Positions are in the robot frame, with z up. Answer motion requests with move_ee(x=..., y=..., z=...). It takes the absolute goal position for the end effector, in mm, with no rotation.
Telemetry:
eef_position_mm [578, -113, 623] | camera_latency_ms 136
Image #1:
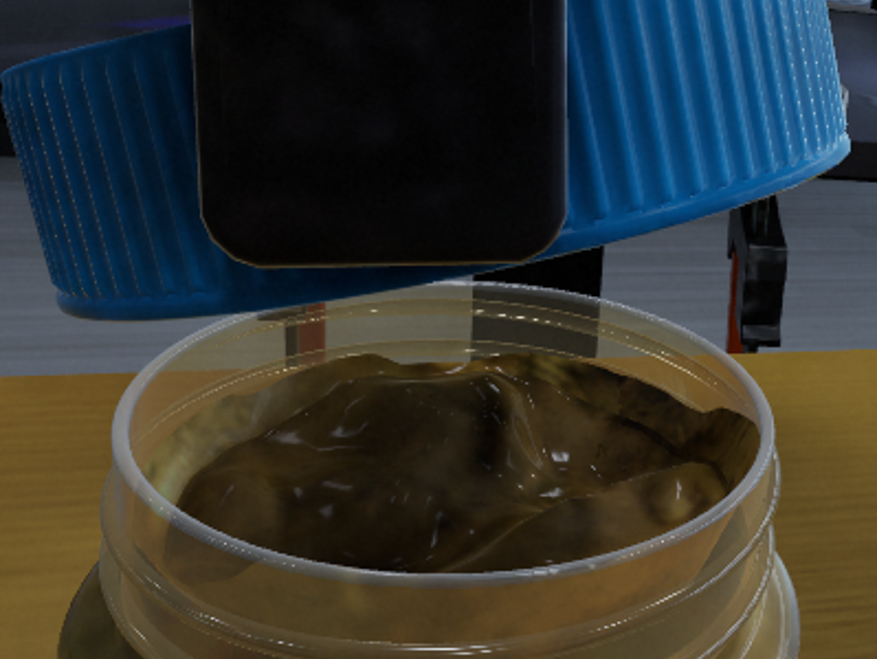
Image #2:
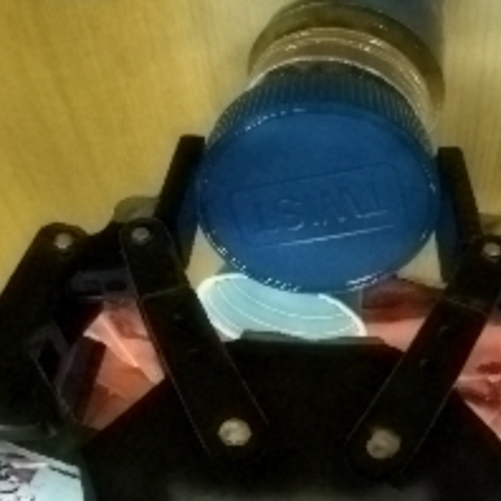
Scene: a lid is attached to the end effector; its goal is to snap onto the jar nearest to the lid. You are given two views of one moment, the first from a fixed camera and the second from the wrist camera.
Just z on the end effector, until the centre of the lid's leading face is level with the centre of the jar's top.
move_ee(x=578, y=-113, z=604)
